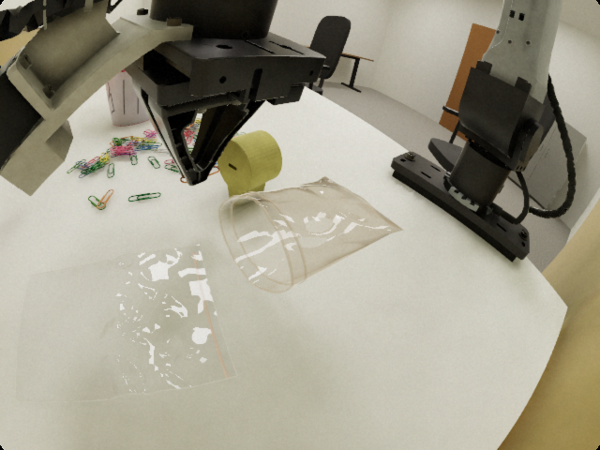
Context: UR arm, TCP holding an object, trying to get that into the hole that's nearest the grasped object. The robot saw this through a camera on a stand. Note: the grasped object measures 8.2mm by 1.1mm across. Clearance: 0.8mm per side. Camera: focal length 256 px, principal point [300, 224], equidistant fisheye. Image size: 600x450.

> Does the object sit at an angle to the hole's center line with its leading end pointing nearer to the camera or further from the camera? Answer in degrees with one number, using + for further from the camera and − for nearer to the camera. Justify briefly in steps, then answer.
If it were straight, the object would be seen about 61° from end-on
It's seen about 60° from end-on
Its back end leans 61 - 60 = 1° nearer to the camera, so its leading end points further from the camera
Answer: 1
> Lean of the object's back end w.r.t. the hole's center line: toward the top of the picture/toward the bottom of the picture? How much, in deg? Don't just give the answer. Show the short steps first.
Leading end at [218, 167]
30 mm back along its center line: [182, 181]
If it were straight, that would be at [183, 182]
The difference has a component of 1.1 px toward the top of the picture
At about 1.48 px/mm, that's 1.1 / 1.48 = 0.7 mm
Its back end leans asin(0.7 / 30) = 1° that way, so its leading end points toward the bottom of the picture
Answer: up, 1°
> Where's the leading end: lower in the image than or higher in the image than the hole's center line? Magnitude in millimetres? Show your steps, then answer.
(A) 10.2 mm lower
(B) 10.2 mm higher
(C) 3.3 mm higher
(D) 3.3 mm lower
Leading end at [218, 167], hole at [232, 166]
Gap along the axis ≈ 11.0 mm
Pushed straight in, it lands at [230, 163]
Its miss has a component of 4.3 px toward the top of the picture
Scale that way ≈ 1.32 px/mm
Offset = 4.3 / 1.32 = 3.3 mm
Answer: C
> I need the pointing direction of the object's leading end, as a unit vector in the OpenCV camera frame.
[0.63, -0.41, 0.66]
